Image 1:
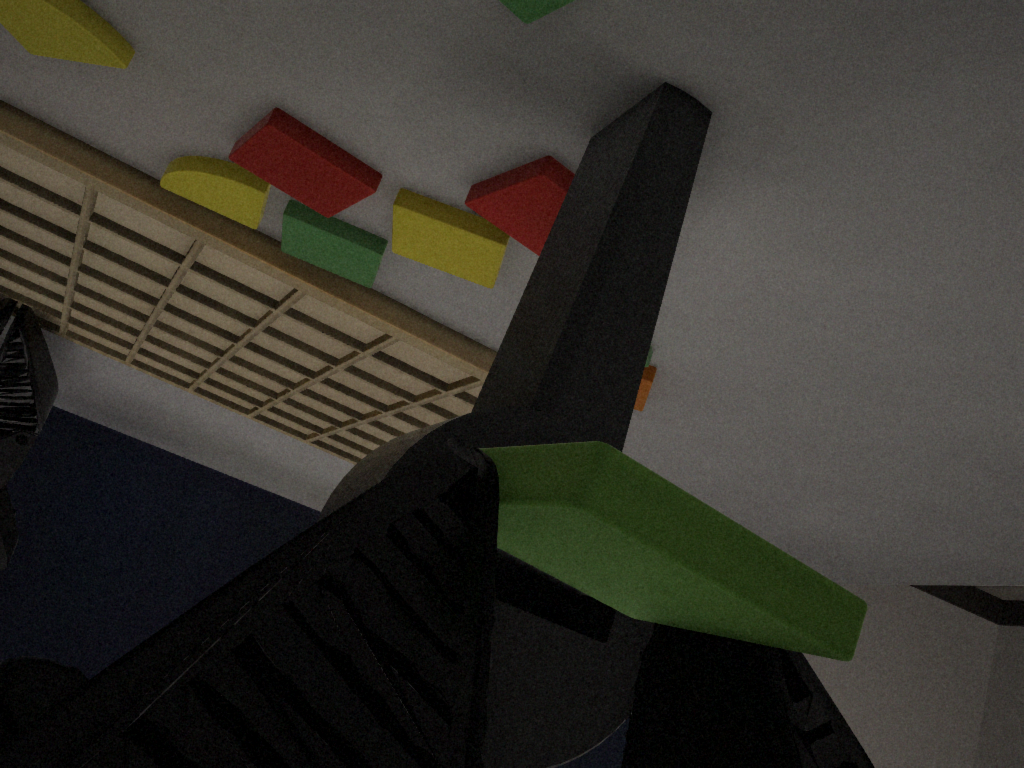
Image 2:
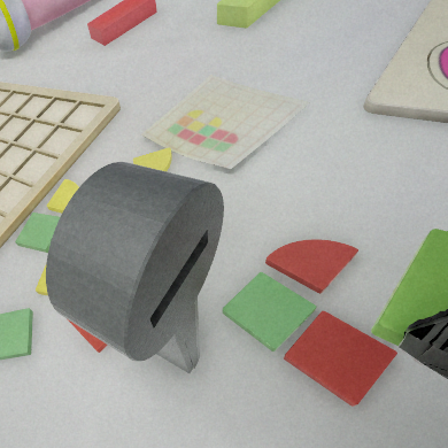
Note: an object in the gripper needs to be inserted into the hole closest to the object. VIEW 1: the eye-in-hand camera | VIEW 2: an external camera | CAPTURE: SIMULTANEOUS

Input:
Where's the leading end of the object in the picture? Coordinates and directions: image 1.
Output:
x=534, y=539
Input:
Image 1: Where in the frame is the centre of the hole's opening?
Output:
x=526, y=585
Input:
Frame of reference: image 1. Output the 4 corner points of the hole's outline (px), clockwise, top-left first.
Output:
x=441, y=522, x=620, y=599, x=606, y=644, x=423, y=569
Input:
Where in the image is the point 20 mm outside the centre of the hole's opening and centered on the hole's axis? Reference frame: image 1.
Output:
x=607, y=591
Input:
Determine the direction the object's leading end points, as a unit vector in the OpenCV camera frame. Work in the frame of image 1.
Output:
[-0.49, 0.09, 0.87]
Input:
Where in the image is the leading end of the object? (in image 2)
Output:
x=401, y=278
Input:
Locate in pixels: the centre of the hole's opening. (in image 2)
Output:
x=181, y=278
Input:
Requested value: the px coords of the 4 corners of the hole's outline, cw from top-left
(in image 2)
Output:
x=207, y=228, x=208, y=242, x=153, y=328, x=149, y=318
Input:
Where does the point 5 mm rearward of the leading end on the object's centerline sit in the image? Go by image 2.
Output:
x=436, y=291
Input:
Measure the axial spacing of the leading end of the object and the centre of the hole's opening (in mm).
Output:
36.1 mm
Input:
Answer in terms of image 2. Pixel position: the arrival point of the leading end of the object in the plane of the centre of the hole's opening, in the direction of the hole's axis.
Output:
x=215, y=221
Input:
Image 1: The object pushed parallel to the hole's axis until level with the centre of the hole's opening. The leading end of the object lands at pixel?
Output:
x=399, y=541
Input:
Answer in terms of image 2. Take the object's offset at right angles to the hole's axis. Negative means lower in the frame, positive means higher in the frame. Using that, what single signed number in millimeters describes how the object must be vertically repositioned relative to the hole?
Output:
-15.5 mm
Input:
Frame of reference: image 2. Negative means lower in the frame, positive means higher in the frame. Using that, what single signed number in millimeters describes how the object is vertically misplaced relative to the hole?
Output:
+15.5 mm
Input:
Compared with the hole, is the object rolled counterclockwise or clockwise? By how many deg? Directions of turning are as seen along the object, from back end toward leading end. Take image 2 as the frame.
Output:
clockwise, 3 degrees
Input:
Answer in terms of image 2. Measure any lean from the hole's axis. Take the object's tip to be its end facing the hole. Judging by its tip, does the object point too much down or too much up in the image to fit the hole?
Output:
up
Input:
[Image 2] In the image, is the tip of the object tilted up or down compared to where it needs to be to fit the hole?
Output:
up
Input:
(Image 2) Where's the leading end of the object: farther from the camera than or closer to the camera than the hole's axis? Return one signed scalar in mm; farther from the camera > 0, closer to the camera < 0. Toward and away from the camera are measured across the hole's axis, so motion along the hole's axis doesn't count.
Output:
7.9
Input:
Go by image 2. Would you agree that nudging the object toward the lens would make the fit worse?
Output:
No
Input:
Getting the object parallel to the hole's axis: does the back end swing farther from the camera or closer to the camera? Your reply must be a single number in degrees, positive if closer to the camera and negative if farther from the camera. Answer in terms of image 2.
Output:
-4
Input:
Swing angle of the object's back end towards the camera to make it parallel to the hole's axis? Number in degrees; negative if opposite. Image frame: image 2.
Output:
-4
